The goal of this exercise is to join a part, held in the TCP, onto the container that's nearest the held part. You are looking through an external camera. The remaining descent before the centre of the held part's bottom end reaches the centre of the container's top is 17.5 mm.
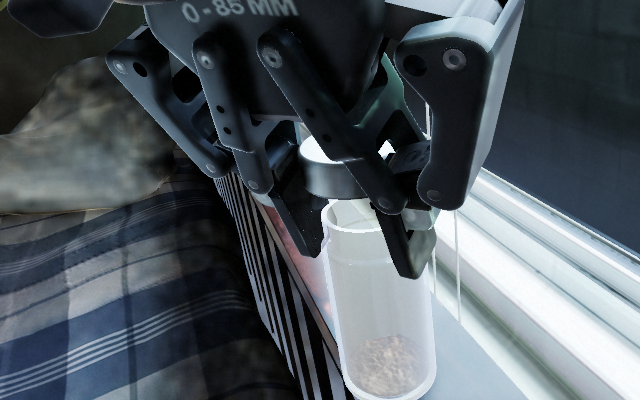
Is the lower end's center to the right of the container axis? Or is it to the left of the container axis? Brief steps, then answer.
Lower end at x=360, y=173, container at x=368, y=209
Gap along the axis ≈ 17.5 mm
Pushed straight on, it lands at x=365, y=214
Its miss has a component of 3.2 px left
Scale that way ≈ 2.54 px/mm
Offset = 3.2 / 2.54 = 1.3 mm
Answer: Left

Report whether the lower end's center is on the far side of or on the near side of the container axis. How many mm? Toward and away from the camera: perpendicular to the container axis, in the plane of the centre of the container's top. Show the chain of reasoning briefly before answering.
Lower end at x=360, y=173, container at x=368, y=209
Gap along the axis ≈ 17.5 mm
Pushed straight on, it lands at x=365, y=214
Its miss has a component of 5.2 px to the near side
Scale that way ≈ 1.13 px/mm
Offset = 5.2 / 1.13 = 4.6 mm
Answer: Near side, 4.6 mm
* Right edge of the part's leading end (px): x=418, y=165
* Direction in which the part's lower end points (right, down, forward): [0.16, 0.89, 0.43]
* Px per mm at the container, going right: 2.5
